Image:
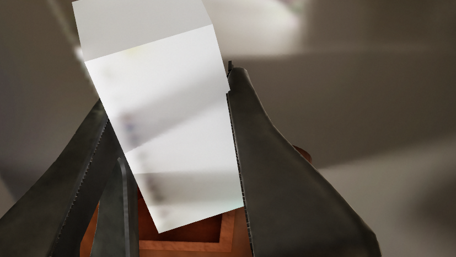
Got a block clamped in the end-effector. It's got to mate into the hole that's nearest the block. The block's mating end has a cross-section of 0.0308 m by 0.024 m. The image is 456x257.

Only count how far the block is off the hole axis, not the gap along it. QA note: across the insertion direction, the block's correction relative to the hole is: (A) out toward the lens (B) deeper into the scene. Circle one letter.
A
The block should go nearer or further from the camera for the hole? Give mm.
Nearer, 3 mm.
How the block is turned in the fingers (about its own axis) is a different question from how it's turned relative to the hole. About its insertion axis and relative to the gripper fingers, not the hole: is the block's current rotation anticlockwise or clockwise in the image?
anticlockwise
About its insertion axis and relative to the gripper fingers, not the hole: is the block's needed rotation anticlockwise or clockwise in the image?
clockwise
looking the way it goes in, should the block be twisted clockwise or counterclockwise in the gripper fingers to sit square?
clockwise
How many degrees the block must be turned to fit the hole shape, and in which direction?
22° clockwise
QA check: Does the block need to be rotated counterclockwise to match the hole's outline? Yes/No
No
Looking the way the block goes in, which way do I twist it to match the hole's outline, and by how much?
Clockwise, 22°
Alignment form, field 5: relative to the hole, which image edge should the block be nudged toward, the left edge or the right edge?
Left edge
